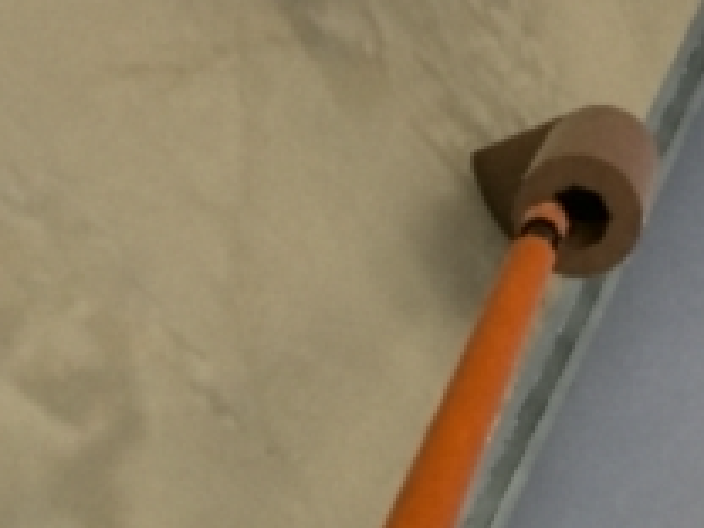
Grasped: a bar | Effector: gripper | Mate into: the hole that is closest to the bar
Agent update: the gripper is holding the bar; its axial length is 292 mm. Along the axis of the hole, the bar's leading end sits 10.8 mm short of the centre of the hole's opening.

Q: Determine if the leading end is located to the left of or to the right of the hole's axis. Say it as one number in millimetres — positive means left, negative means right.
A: 5.8

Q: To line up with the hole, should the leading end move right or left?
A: Right

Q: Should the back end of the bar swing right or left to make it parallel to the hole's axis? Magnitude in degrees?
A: 1° left

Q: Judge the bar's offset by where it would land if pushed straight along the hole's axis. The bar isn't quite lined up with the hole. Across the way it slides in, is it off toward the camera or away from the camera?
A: toward

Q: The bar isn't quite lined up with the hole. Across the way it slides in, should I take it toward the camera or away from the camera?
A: away
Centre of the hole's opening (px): (576, 218)
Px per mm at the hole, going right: 4.4
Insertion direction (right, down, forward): [0.26, -0.55, 0.79]
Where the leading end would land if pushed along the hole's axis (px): (559, 194)
